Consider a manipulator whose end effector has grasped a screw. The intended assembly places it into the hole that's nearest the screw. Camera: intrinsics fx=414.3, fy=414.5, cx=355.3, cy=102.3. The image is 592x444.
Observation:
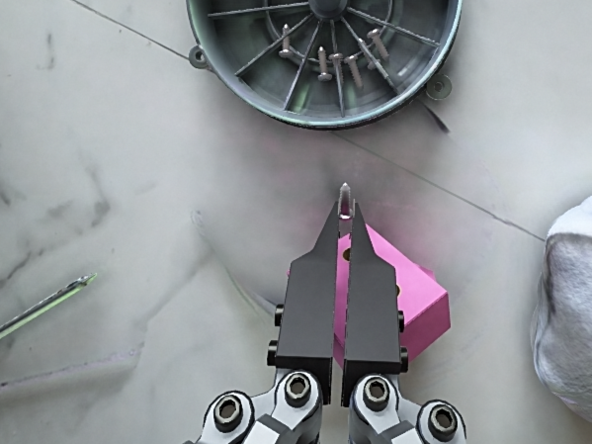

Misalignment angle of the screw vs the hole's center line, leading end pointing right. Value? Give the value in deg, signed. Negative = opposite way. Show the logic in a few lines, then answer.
Leading end at (345, 217)
10 mm back along its center line: (345, 195)
If it were straight, that would be at (340, 195)
The difference has a component of 4.3 px right
At about 2.84 px/mm, that's 4.3 / 2.84 = 1.5 mm
Its tail end leans asin(1.5 / 10) = 9° that way, so its leading end points left
Answer: -9

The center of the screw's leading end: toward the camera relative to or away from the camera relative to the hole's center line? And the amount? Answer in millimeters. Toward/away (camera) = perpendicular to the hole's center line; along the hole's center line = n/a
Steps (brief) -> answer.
Leading end at (345, 217), hole at (351, 254)
Gap along the axis ≈ 14.1 mm
Pushed straight in, it lands at (351, 247)
Its miss has a component of 6.7 px away from the camera
Scale that way ≈ 1.94 px/mm
Offset = 6.7 / 1.94 = 3.5 mm
Answer: Away, 3.5 mm
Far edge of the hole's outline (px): (350, 247)
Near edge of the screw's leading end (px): (346, 223)
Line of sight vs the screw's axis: 49 degrees
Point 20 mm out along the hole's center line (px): (343, 210)
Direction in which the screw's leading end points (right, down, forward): [-0.01, 0.90, 0.44]
